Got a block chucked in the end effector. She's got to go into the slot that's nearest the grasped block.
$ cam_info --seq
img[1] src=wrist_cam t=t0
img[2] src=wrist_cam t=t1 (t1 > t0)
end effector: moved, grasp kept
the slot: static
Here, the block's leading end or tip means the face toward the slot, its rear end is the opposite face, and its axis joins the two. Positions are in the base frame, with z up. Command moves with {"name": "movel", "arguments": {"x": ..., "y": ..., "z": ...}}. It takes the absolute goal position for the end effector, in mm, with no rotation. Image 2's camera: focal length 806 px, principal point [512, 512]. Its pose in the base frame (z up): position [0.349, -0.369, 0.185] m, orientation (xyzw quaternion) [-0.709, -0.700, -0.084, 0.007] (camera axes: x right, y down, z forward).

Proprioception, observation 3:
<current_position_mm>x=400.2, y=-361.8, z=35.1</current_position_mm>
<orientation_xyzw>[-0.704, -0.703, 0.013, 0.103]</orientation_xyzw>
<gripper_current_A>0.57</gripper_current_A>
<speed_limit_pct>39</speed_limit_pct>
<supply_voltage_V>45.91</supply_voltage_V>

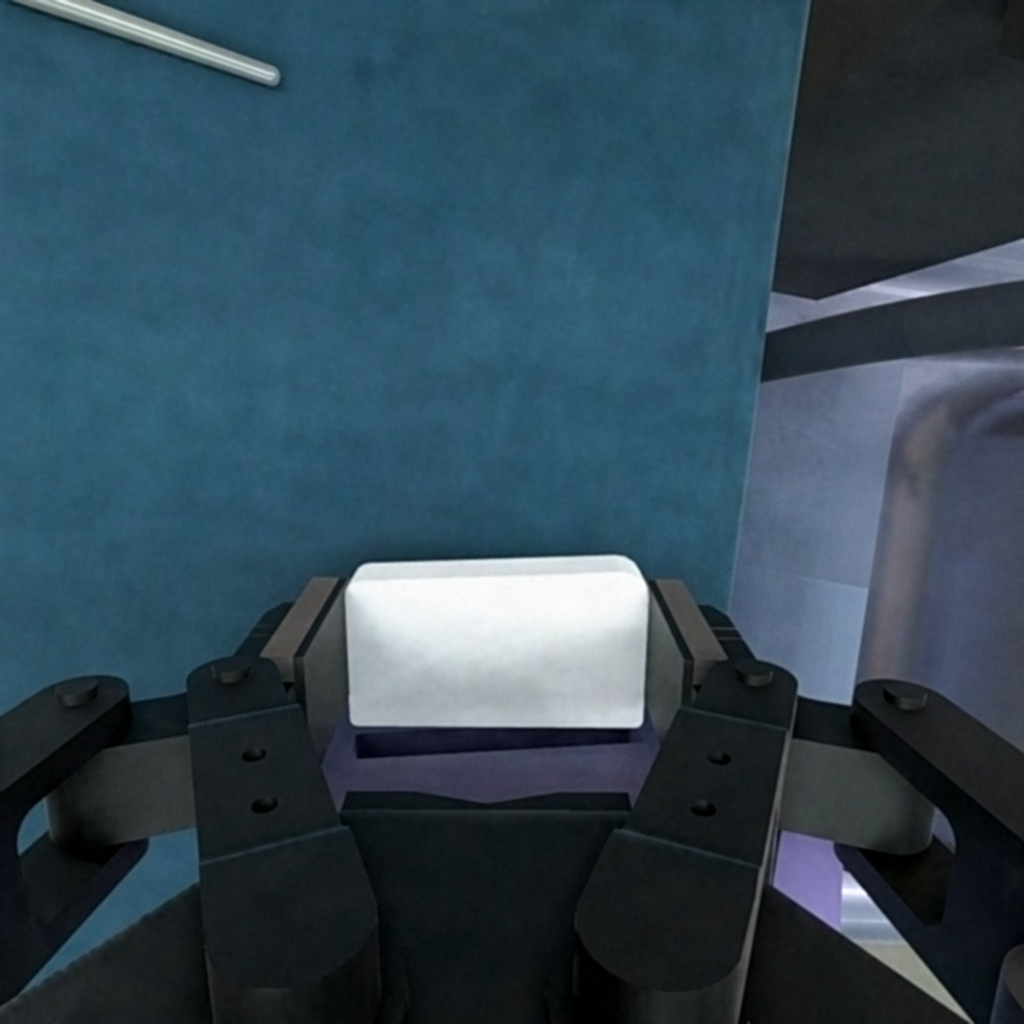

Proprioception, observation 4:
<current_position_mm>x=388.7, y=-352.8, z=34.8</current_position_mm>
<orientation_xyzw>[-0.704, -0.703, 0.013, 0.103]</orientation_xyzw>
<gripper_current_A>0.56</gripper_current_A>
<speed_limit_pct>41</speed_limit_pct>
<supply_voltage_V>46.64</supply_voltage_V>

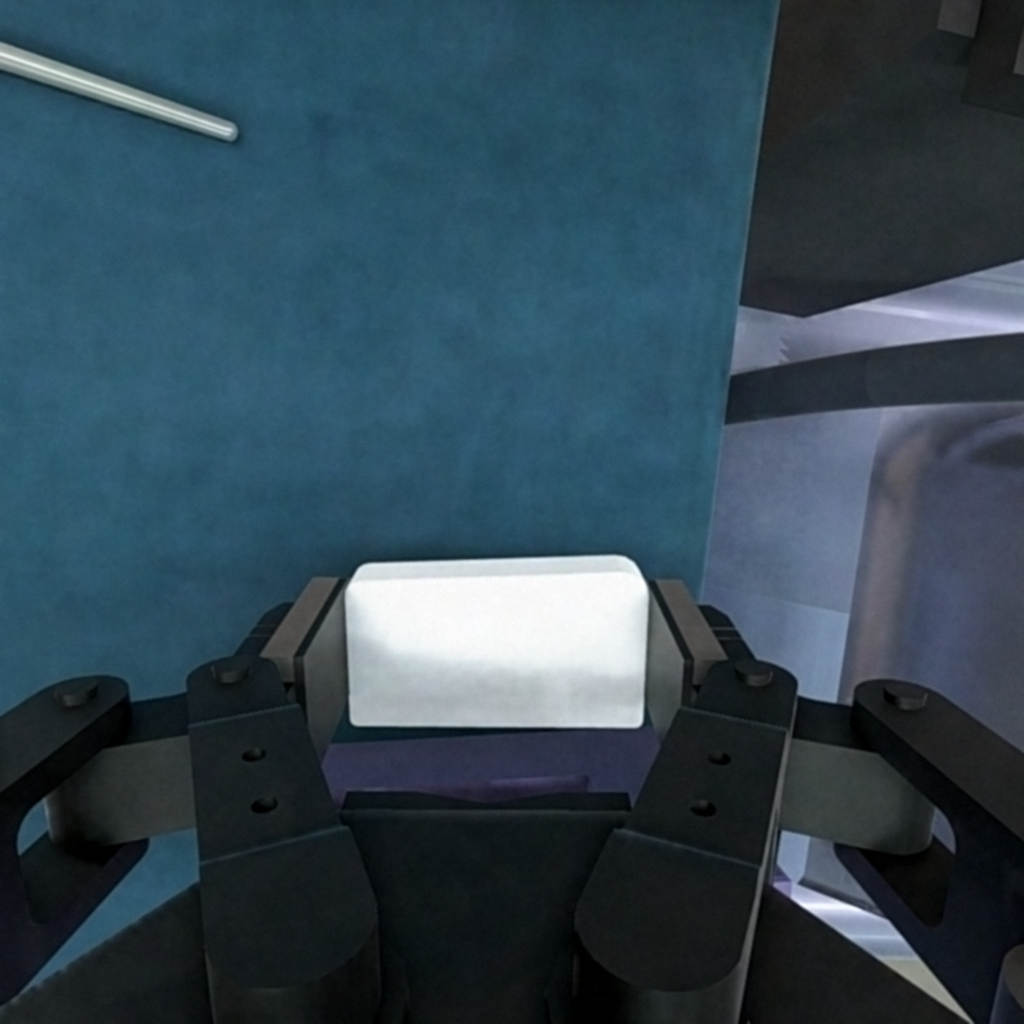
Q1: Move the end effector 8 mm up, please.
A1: {"name": "movel", "arguments": {"x": 388.7, "y": -352.8, "z": 42.8}}
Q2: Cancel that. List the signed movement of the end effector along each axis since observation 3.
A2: x=-11.5, y=9.0, z=-0.3
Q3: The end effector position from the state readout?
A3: x=388.7, y=-352.8, z=34.8
